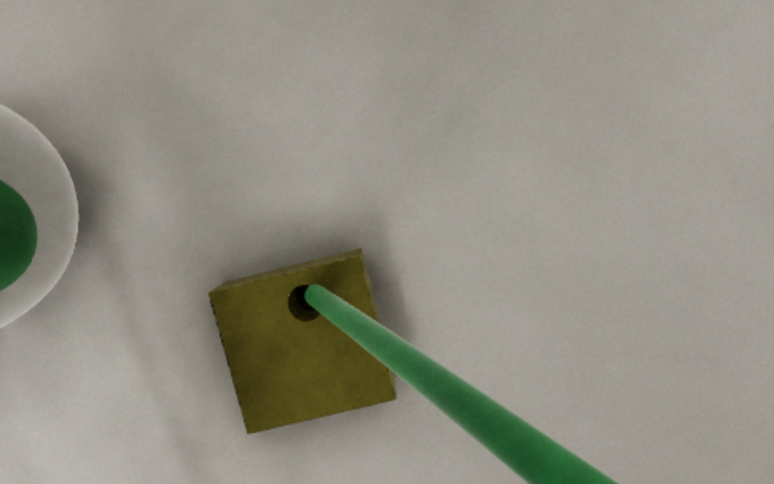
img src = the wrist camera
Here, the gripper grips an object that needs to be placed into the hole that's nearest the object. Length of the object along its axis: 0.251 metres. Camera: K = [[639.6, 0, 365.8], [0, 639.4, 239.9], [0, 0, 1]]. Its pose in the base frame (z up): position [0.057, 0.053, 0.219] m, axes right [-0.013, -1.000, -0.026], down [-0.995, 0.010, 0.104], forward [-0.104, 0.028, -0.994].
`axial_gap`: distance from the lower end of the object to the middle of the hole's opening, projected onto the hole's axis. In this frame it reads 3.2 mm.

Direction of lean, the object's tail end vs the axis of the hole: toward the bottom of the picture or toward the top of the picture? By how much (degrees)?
Down, 1°
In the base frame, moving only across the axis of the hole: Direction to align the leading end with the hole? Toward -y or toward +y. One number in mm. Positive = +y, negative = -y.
+3.9
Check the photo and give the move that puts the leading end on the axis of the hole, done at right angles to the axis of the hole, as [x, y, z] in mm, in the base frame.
[-3.5, 3.9, 0.0]
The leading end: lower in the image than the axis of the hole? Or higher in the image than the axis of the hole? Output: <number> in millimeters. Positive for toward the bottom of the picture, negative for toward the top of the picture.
-3.5
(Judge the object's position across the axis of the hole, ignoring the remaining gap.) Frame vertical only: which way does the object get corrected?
Toward the bottom
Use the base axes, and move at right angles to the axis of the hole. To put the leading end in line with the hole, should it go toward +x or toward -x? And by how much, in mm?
-x, 3.5 mm
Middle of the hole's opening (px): [305, 303]
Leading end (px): [315, 295]
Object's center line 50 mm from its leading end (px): [360, 329]
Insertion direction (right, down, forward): [0.03, -0.10, 0.99]
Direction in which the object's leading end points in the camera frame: [-0.33, -0.11, 0.94]
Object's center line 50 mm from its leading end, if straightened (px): [296, 329]
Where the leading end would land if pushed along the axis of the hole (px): [316, 293]
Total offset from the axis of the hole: 5.2 mm
